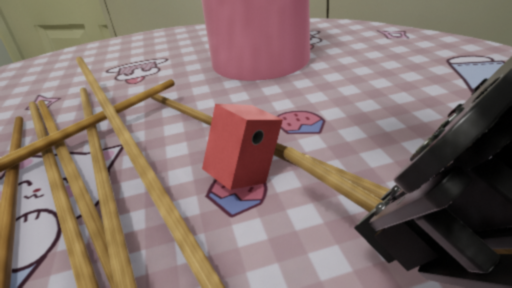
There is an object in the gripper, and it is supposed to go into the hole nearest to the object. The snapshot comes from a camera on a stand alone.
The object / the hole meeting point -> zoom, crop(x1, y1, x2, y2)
crop(230, 90, 350, 210)
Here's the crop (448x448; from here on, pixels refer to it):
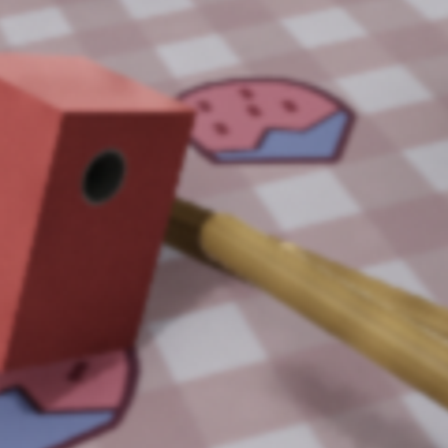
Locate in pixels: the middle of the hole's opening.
(104, 176)
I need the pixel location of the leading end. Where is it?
(211, 229)
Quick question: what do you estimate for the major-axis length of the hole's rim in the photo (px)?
54 px
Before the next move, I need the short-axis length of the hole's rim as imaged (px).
35 px
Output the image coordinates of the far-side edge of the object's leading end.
(222, 235)
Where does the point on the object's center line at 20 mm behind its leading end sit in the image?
(355, 319)
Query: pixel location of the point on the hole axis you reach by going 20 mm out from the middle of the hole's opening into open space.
(226, 243)
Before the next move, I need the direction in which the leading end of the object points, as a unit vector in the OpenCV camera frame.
[-0.67, -0.44, 0.60]
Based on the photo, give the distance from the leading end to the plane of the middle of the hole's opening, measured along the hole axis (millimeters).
17 mm
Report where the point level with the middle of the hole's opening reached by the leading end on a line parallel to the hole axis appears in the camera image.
(106, 173)
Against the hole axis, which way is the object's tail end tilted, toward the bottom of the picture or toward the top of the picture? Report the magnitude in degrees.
Down, 3 degrees
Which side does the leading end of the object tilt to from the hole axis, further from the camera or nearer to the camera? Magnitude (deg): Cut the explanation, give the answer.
Nearer, 4 degrees
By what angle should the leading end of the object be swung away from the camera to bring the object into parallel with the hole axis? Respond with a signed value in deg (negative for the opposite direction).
4
